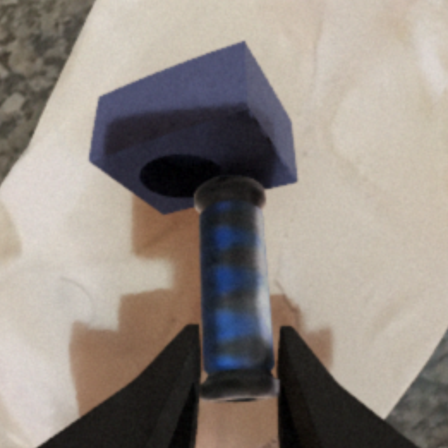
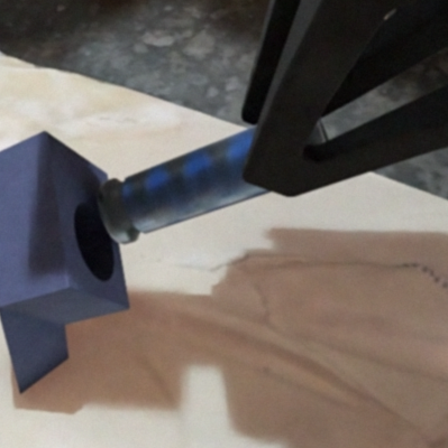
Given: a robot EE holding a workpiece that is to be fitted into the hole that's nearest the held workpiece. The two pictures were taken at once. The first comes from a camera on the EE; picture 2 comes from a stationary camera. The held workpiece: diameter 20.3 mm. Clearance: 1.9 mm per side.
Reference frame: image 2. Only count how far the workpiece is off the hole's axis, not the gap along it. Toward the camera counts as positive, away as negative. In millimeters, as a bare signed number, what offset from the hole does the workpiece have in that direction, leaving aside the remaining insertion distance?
-12.8
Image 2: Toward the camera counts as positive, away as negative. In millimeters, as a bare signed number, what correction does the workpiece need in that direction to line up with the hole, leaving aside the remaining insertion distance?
12.8
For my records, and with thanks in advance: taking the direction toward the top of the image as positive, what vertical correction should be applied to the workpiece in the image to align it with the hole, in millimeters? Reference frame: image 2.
-6.1 mm
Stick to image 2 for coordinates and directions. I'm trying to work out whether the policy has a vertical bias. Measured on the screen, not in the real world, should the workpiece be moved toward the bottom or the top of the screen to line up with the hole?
Bottom
